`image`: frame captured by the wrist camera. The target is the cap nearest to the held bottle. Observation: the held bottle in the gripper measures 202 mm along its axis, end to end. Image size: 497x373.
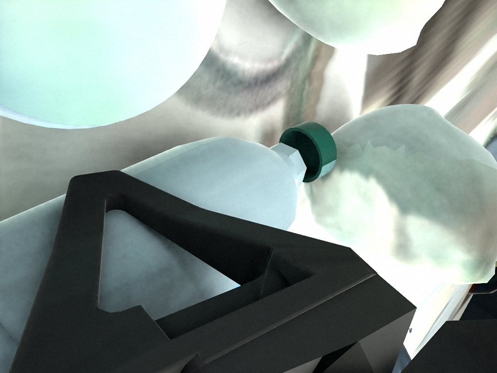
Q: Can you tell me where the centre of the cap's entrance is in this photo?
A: (299, 155)

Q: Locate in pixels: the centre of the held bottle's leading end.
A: (283, 166)

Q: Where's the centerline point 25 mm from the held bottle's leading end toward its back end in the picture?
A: (261, 182)

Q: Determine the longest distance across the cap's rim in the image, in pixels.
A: 51

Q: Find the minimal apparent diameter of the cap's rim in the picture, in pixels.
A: 35

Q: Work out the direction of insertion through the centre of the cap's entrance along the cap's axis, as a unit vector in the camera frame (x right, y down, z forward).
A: [0.74, -0.37, 0.56]

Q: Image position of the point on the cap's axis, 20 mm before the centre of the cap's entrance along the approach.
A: (275, 167)

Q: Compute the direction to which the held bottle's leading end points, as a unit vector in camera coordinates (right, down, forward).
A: [0.53, -0.37, 0.76]

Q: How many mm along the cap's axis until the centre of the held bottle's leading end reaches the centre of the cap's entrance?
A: 11.9 mm

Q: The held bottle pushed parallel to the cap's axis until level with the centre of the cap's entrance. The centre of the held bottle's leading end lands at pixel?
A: (297, 159)

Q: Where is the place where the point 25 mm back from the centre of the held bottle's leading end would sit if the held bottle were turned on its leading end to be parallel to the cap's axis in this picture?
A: (251, 182)

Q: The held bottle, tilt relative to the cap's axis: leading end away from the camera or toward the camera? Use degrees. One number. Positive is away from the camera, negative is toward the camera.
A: +15.9

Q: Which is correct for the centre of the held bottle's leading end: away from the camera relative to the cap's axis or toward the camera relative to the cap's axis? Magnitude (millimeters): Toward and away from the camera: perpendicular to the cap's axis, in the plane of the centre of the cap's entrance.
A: 2.9 mm away

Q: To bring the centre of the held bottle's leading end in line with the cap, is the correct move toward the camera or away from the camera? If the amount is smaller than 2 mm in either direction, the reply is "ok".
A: Toward

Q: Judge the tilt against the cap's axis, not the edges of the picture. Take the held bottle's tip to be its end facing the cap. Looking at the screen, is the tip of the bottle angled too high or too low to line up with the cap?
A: Too high

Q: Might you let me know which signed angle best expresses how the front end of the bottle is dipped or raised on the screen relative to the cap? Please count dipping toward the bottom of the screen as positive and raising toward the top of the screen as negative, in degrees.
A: -5.3°

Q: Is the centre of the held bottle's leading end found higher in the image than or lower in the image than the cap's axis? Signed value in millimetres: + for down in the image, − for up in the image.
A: +1.8
